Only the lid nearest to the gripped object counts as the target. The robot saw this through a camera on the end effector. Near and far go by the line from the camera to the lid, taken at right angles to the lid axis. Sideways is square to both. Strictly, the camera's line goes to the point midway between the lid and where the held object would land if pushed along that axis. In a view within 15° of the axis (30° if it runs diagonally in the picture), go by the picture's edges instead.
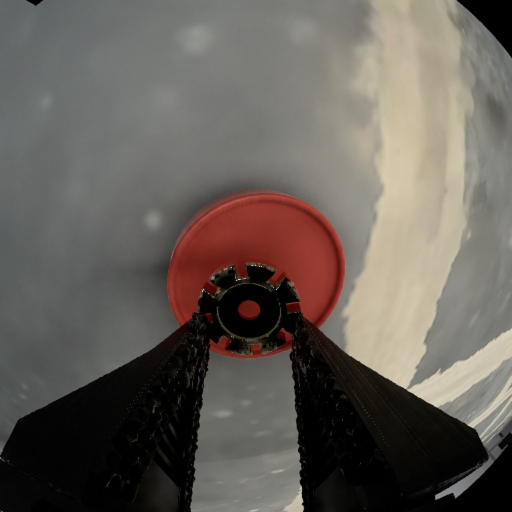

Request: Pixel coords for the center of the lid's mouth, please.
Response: [263, 289]
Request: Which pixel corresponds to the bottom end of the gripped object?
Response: [249, 304]
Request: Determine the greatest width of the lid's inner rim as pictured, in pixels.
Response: 172
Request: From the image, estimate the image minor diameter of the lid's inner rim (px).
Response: 150
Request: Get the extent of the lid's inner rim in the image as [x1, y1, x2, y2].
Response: [173, 200, 341, 355]
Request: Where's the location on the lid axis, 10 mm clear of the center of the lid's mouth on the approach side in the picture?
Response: [268, 299]
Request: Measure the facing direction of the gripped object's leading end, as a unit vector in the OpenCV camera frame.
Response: [0.01, -0.26, 0.97]
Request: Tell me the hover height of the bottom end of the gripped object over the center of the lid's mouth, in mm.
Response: 26
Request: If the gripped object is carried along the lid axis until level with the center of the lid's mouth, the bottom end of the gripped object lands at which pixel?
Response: [239, 275]
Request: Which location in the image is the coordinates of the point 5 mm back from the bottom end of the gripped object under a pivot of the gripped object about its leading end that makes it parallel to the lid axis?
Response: [252, 311]
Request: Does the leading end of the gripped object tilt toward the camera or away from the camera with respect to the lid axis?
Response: away
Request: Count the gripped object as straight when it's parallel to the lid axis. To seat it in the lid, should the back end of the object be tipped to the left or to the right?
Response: right
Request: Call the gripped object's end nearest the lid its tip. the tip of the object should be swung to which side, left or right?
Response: left
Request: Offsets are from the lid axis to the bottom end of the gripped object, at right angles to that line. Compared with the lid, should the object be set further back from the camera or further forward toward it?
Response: Further back
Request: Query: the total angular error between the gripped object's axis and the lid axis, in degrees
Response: 14
